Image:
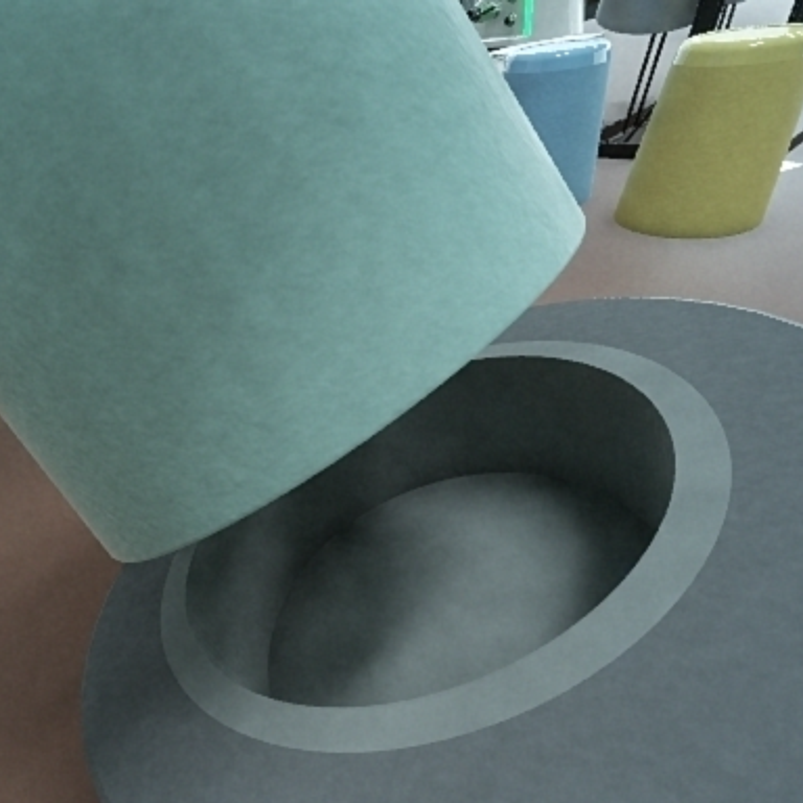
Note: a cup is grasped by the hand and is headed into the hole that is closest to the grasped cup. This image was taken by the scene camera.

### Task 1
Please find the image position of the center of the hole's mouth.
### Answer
(384, 487)

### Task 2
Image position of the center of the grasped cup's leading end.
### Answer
(315, 384)

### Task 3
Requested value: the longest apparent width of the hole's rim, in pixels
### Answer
519 px

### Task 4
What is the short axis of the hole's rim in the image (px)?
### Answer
307 px

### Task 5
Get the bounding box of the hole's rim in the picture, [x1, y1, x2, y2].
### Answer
[185, 355, 674, 707]

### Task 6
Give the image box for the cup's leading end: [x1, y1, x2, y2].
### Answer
[112, 216, 586, 563]

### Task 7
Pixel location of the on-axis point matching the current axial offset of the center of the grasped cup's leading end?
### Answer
(333, 384)

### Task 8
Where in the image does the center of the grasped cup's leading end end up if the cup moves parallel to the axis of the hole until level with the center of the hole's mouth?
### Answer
(366, 483)

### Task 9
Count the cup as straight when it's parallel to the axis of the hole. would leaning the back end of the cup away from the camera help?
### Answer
no

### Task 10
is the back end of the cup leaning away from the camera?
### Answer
yes

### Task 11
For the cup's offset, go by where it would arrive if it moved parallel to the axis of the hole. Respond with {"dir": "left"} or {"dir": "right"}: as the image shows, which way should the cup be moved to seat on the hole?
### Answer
{"dir": "right"}

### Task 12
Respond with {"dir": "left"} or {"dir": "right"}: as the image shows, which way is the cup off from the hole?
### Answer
{"dir": "left"}

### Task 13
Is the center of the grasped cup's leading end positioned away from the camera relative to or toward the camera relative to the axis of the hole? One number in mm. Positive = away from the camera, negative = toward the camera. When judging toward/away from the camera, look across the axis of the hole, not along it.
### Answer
3.4

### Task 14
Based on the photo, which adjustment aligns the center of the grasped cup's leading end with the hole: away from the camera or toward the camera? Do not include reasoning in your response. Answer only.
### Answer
toward

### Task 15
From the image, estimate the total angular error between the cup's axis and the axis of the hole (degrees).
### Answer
13°
